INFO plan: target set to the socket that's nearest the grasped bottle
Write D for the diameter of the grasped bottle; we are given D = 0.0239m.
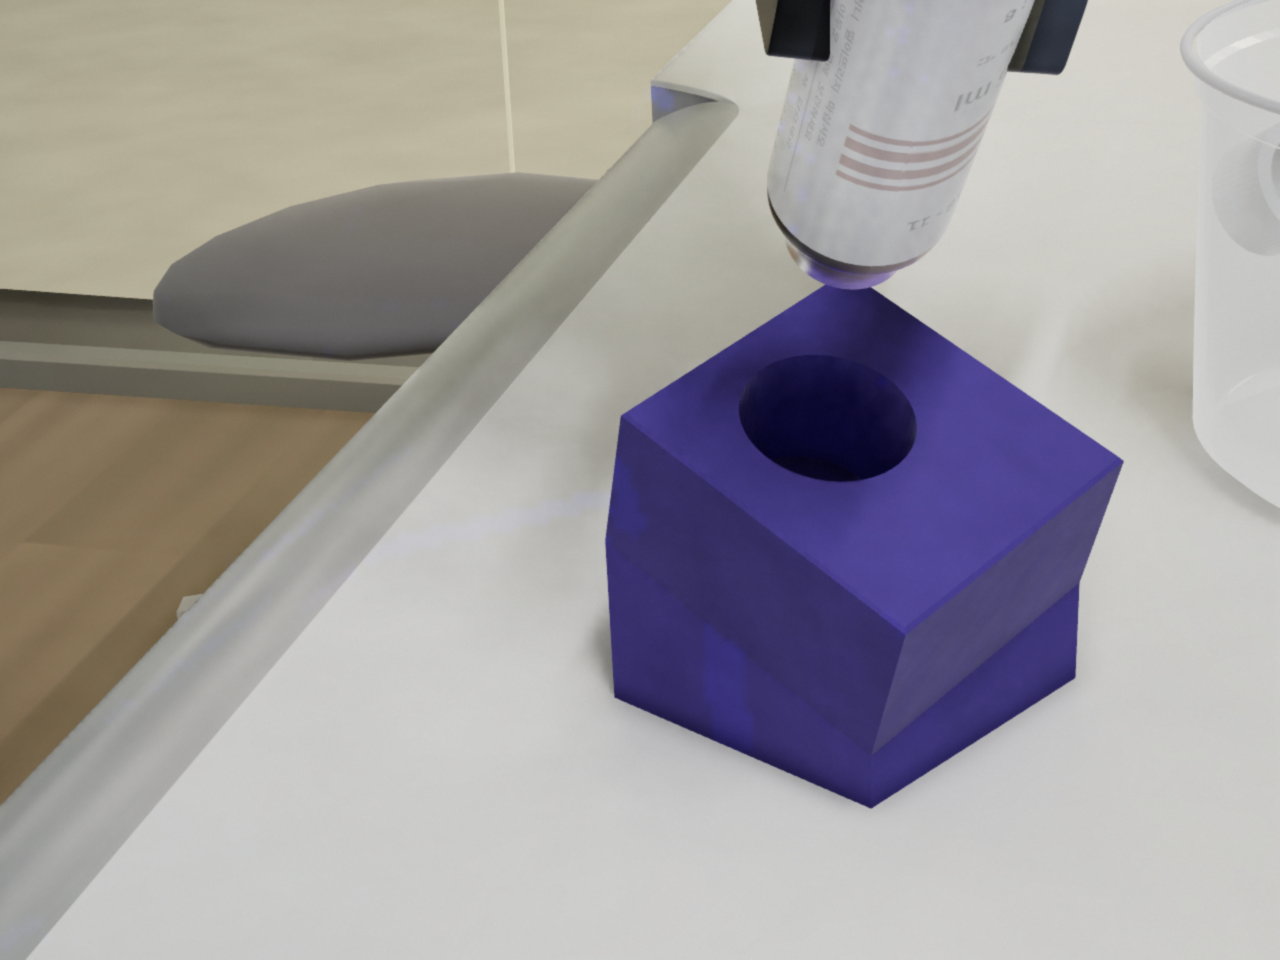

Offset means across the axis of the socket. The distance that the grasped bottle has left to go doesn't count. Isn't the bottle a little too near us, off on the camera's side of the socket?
No
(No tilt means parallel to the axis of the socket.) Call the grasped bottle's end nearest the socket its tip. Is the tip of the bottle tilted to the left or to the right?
The tip is tilted to the left.
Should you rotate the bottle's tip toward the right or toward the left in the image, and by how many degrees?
Toward the right, 3°
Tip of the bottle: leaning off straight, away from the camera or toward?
Away
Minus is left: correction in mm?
3 mm
